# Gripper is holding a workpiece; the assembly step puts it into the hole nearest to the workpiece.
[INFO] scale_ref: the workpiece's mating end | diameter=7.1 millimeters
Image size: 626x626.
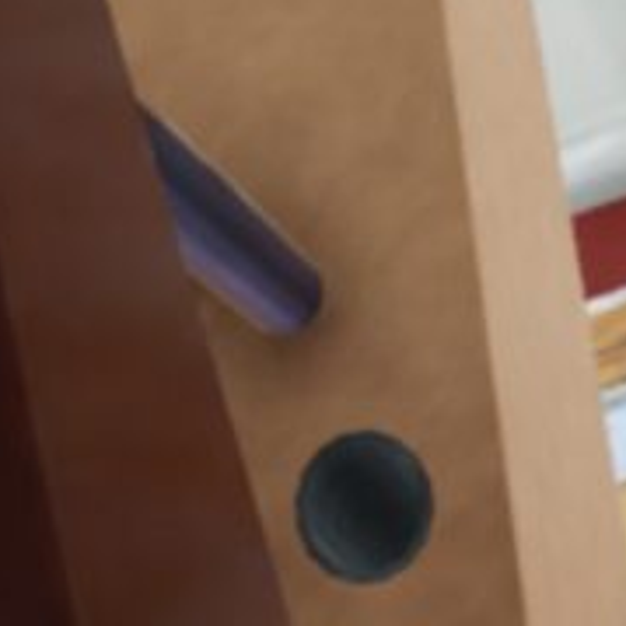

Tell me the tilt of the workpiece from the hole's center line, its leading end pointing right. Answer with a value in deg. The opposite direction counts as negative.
3

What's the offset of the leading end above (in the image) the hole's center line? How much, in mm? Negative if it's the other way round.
15.8

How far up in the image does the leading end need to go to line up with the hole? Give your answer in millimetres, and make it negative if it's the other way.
-15.8

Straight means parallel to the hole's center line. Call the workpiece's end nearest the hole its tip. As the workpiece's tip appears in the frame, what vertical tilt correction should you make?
Tip tilted down

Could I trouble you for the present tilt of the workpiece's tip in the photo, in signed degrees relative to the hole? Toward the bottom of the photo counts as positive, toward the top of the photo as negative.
-2°

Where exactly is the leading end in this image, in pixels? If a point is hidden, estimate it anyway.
(290, 297)

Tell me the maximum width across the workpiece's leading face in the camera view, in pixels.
87 px

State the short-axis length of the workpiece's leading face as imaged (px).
76 px

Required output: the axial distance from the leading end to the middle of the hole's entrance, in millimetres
0.6 mm

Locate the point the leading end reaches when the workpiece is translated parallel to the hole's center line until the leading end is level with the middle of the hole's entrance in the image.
(293, 301)

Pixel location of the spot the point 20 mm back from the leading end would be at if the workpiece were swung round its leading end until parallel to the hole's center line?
(192, 184)
